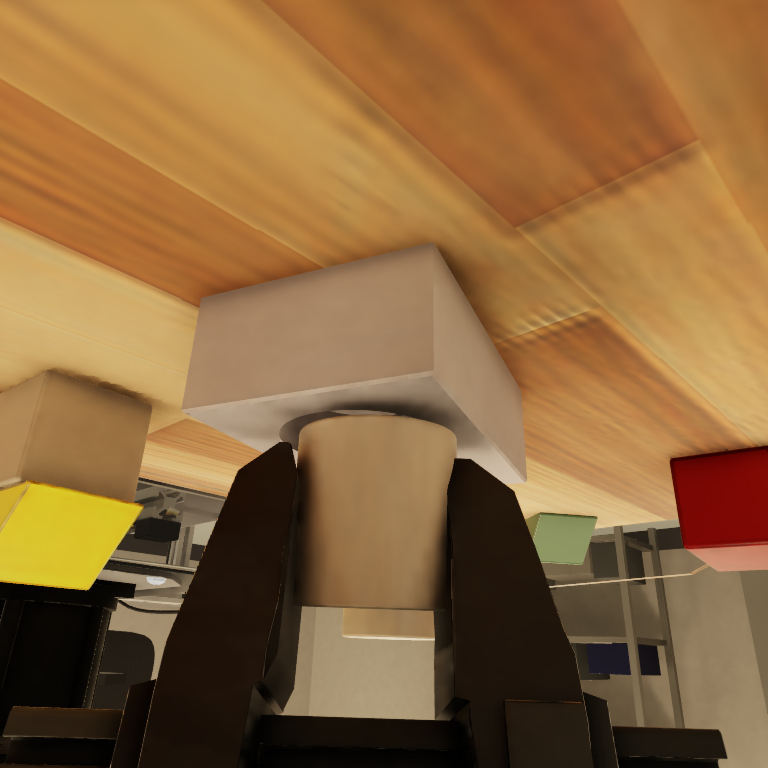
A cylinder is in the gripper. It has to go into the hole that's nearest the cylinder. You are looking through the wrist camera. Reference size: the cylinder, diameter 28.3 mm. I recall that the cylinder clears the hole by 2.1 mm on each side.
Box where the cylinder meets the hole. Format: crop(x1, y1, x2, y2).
crop(170, 380, 520, 730)
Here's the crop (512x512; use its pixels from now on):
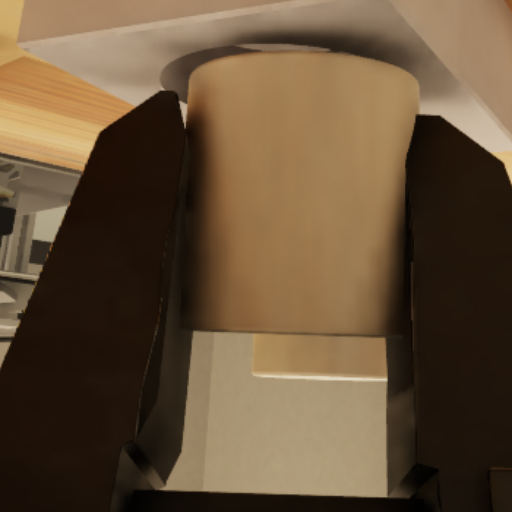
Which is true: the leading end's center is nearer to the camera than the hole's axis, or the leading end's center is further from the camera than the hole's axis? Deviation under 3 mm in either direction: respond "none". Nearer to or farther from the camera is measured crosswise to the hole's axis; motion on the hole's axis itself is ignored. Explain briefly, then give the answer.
Leading end at (304, 82), hole at (281, 88)
Gap along the axis ≈ 2.2 mm
Pushed straight in, it lands at (305, 65)
Its miss has a component of 23.5 px nearer to the camera
Scale that way ≈ 2.54 px/mm
Offset = 23.5 / 2.54 = 9.3 mm
Final answer: nearer
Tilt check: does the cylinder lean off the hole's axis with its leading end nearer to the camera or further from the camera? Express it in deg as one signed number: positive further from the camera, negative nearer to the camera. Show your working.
If it were straight, the cylinder would be seen about 71° from end-on
It's seen about 75° from end-on
Its tail end leans 75 - 71 = 4° further from the camera, so its leading end points nearer to the camera
Final answer: -4
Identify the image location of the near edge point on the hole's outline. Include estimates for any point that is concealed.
(281, 44)
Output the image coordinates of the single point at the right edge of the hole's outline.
(401, 93)
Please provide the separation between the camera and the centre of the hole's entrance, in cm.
12.1 cm
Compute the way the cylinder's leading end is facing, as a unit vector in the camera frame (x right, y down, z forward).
[0.03, -0.94, 0.34]
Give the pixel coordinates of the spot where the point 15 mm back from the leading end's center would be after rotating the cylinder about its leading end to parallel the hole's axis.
(299, 203)
